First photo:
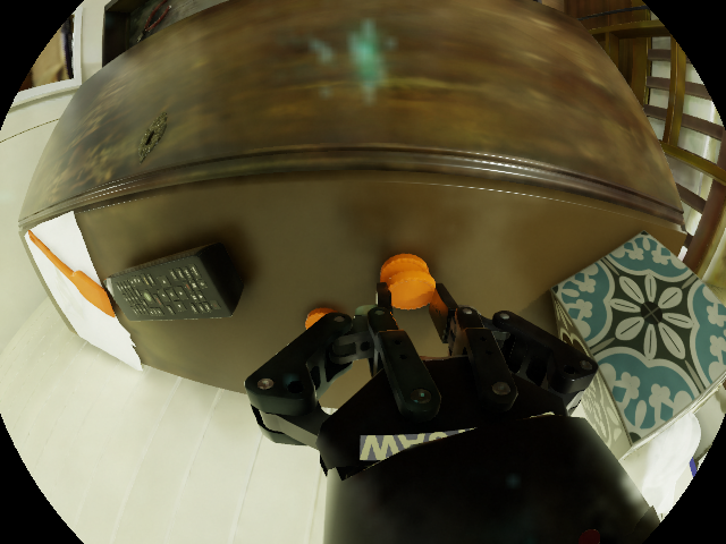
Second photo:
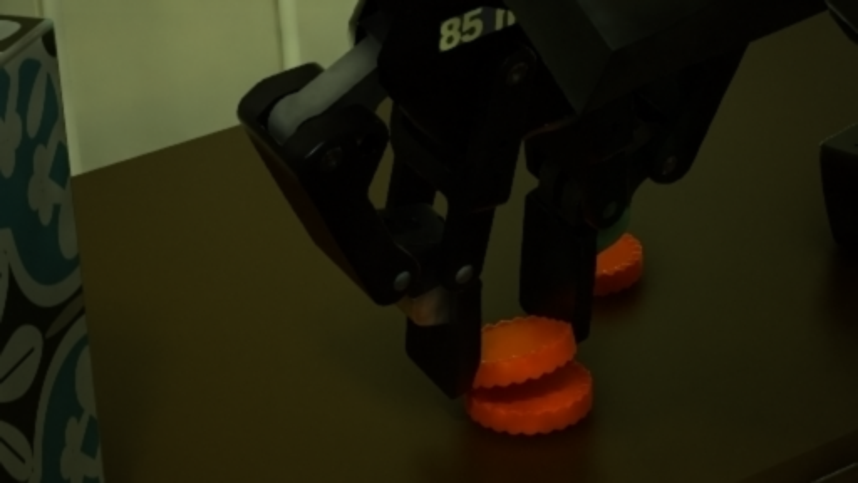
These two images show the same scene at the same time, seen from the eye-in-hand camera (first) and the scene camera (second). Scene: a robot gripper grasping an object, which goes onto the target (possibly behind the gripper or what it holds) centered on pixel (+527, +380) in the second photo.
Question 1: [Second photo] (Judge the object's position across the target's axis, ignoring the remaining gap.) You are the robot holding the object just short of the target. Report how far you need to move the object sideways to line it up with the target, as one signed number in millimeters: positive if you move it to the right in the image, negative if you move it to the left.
+3.2 mm
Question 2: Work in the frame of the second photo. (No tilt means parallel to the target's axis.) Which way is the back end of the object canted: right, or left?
It's canted left.
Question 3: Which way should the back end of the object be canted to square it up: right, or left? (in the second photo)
It should be canted right.
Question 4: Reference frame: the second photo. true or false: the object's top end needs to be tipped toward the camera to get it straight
true
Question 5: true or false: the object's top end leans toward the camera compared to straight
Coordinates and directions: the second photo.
false
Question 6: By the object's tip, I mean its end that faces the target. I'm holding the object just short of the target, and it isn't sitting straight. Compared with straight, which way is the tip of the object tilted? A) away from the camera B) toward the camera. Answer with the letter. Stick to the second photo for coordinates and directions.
B
